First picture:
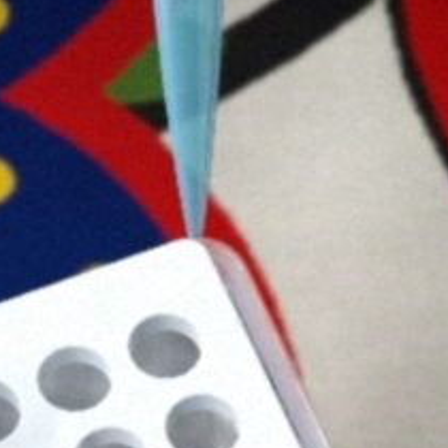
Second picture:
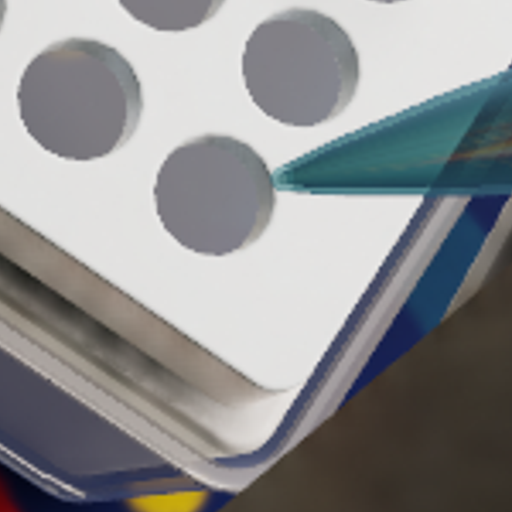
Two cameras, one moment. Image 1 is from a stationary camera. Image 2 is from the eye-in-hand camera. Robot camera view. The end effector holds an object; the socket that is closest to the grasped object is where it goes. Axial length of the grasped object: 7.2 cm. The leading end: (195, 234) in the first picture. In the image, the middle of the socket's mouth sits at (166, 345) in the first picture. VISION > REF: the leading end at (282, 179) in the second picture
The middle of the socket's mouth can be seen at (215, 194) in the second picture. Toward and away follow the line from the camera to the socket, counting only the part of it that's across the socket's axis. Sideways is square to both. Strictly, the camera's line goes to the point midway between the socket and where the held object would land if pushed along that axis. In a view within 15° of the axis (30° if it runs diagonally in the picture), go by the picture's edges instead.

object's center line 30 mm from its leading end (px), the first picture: (190, 52)
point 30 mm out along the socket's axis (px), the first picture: (164, 204)
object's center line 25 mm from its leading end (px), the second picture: (456, 144)
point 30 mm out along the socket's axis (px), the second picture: (357, 119)
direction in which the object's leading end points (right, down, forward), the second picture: [-0.48, 0.09, 0.87]
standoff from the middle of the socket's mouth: 22.5 mm
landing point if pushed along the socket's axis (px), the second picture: (182, 229)
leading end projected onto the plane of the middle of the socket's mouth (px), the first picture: (194, 339)
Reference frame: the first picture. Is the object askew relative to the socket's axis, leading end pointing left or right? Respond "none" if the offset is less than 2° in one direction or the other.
none
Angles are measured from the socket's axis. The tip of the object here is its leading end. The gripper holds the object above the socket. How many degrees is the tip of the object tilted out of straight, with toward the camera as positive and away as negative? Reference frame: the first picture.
+5.7°
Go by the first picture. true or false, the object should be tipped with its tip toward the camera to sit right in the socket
false
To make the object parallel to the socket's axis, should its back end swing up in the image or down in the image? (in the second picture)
up
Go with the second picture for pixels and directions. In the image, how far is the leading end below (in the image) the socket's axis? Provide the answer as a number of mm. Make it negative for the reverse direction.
1.0
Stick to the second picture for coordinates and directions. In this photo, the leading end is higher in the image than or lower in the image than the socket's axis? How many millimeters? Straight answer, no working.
lower, 1.0 mm
